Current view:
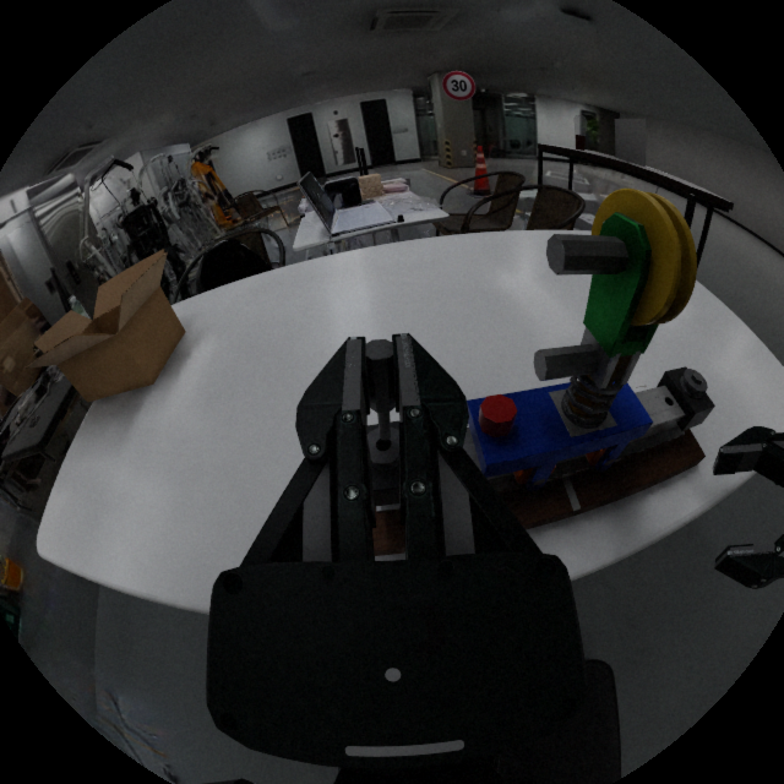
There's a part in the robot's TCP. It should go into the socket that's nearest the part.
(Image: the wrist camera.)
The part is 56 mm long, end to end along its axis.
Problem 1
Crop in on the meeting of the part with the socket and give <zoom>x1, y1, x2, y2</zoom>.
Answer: <zoom>330, 350, 460, 480</zoom>
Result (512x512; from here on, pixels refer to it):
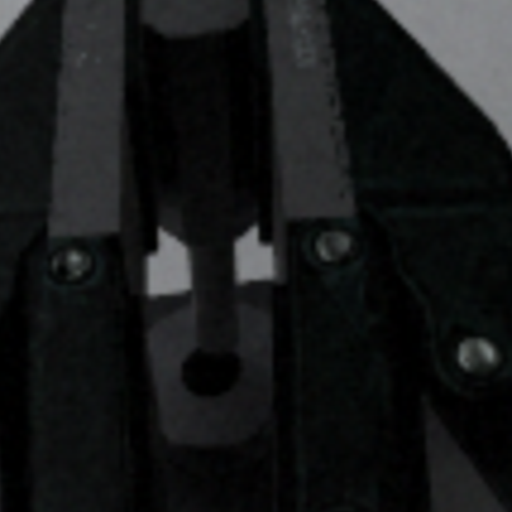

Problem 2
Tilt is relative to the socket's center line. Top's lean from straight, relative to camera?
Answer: 3° away from the camera.

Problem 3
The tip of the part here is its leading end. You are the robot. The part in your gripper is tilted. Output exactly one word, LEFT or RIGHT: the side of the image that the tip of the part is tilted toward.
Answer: LEFT

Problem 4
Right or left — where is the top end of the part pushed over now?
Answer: It is pushed over to the right.
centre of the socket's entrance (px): (211, 370)
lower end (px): (218, 341)
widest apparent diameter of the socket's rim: 53 px
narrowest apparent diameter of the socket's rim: 44 px
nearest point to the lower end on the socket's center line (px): (206, 353)
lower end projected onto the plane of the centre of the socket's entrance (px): (222, 358)
